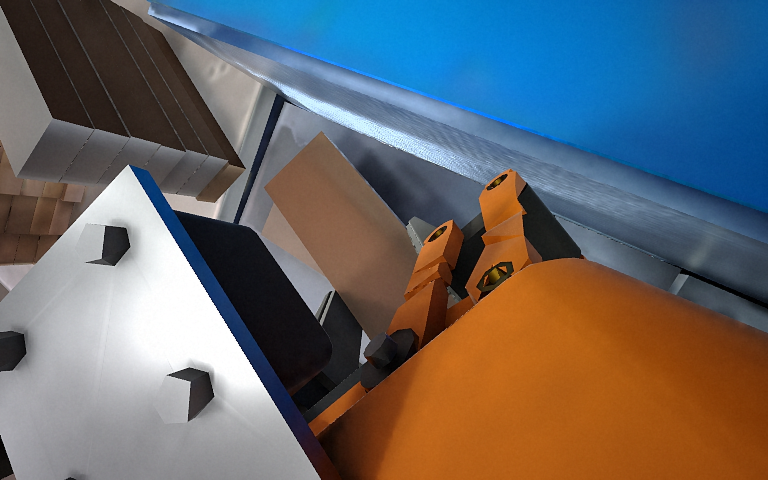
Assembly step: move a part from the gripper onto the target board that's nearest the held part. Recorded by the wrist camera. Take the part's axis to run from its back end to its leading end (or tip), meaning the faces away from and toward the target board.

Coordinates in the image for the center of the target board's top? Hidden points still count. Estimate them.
[384, 270]
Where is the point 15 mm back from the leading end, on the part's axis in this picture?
[388, 283]
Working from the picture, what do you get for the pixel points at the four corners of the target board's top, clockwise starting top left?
[286, 170], [562, 321], [513, 400], [260, 234]
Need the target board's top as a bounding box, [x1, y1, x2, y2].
[260, 170, 562, 400]
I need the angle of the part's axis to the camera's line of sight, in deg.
16°
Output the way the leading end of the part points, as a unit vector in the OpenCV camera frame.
[0.31, 0.17, 0.93]
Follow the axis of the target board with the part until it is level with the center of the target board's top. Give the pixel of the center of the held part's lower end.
[405, 281]
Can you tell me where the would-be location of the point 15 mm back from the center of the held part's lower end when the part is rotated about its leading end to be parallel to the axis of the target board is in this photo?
[387, 288]
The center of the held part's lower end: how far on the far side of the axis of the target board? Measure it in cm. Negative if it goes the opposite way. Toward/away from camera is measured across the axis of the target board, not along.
-1.02
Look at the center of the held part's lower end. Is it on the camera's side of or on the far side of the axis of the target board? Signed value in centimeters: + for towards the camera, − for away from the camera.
1.02
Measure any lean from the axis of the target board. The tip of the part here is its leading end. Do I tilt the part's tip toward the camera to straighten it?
Yes.
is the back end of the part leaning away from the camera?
no
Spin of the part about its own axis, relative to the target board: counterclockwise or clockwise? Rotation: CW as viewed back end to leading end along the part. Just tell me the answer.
Clockwise
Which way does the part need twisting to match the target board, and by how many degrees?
Counterclockwise, 20°
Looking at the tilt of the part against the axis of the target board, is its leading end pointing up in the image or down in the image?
Down
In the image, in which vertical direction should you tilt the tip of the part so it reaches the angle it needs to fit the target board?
Up
